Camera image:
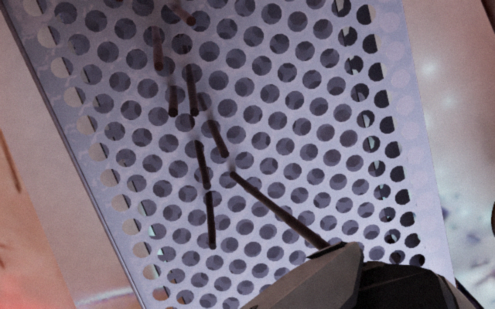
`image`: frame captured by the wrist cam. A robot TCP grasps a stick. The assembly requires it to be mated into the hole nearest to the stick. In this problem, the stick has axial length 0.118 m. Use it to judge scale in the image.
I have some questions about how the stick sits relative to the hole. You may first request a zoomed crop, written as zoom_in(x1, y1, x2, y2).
zoom_in(180, 130, 280, 230)
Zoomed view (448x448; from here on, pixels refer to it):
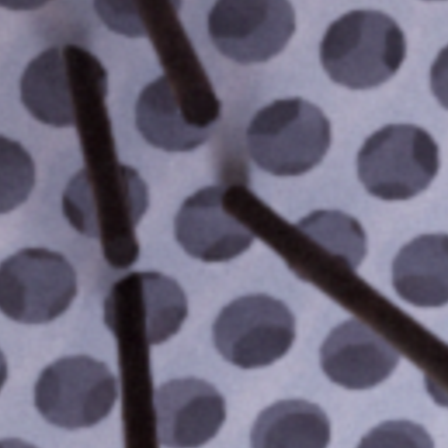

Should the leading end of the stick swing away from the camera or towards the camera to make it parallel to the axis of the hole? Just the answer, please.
Towards

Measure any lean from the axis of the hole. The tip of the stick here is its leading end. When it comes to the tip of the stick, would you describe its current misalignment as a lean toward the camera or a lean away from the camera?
Away

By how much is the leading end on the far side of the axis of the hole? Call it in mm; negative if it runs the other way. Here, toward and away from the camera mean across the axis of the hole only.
-1.9

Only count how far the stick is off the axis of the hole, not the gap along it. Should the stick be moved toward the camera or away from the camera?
away from the camera

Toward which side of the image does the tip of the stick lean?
Left

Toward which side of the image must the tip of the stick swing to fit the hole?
Right

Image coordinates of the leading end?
(237, 201)

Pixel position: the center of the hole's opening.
(216, 224)

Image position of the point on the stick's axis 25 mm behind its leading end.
(308, 256)

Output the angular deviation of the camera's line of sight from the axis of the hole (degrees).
24

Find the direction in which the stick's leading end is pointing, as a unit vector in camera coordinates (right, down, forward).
[-0.26, -0.15, 0.95]

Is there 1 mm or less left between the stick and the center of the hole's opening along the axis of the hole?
Yes

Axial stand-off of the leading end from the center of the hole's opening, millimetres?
0.9 mm

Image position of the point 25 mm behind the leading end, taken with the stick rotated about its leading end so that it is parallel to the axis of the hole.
(277, 315)

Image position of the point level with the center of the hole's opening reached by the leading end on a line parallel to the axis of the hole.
(236, 197)

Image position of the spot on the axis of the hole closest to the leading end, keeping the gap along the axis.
(217, 227)
